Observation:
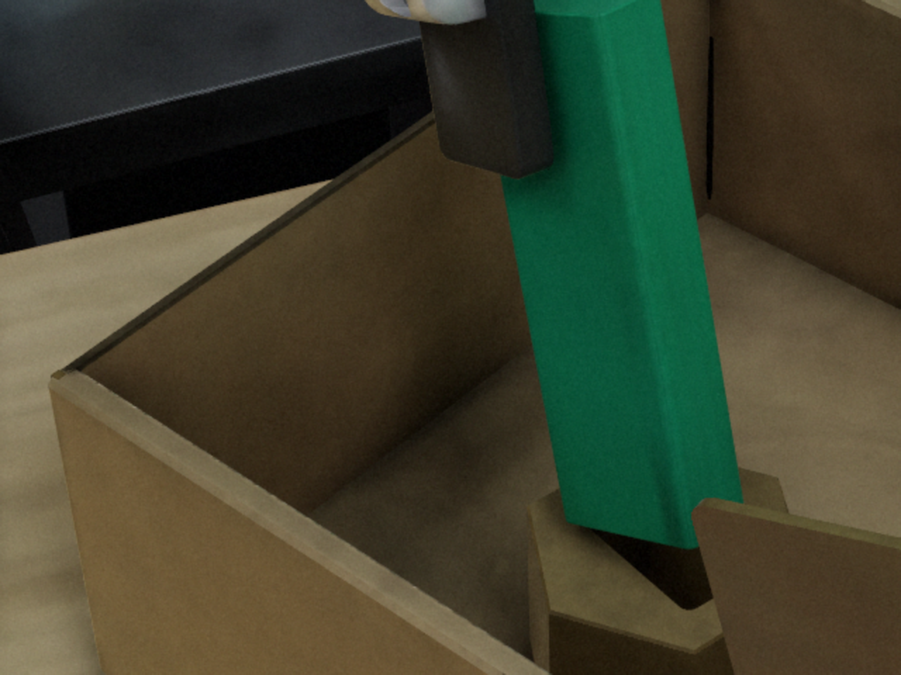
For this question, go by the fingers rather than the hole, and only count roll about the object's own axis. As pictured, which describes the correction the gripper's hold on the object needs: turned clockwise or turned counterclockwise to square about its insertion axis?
It needs to be turned clockwise.
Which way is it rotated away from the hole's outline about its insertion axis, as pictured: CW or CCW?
CCW
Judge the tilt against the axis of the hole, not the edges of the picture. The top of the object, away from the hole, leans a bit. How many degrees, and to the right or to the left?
10° to the left
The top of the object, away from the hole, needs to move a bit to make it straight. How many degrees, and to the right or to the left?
10° to the right
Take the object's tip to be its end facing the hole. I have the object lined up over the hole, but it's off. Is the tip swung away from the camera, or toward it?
Toward the camera.
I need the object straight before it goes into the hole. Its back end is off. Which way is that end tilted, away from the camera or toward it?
Away from the camera.
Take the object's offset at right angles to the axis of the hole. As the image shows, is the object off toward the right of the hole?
No
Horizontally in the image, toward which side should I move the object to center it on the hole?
The right.
